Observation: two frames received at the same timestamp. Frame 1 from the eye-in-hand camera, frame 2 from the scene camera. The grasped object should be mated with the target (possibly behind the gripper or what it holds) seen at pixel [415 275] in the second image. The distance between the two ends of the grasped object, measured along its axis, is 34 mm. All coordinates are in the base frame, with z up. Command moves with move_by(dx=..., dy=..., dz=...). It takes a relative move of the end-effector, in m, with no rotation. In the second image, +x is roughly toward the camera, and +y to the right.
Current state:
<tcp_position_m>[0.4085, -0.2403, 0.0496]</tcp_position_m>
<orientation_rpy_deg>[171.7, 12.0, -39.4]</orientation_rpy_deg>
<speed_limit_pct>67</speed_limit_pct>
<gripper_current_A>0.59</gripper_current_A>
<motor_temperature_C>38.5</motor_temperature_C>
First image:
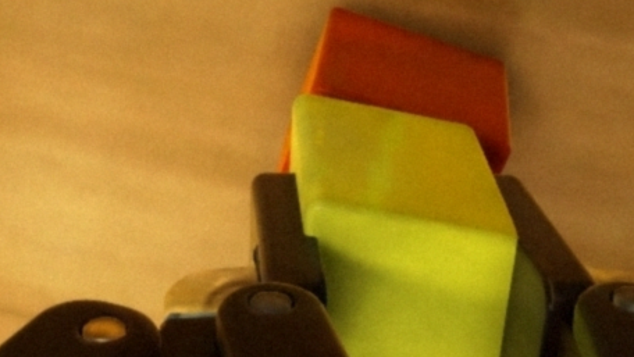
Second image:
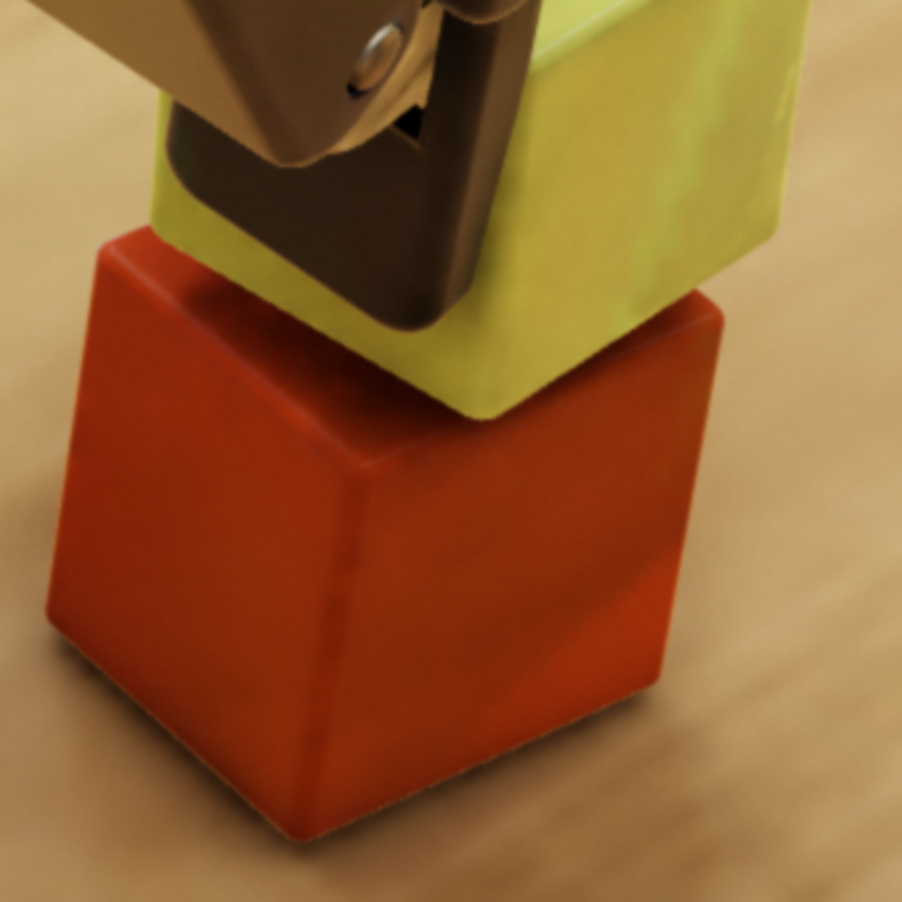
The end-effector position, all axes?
[0.4085, -0.2403, 0.0496]

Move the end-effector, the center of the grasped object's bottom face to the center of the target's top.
move_by(dx=-0.0012, dy=-0.0026, dz=-0.0050)

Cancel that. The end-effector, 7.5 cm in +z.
move_by(dx=0.0000, dy=0.0000, dz=0.0750)
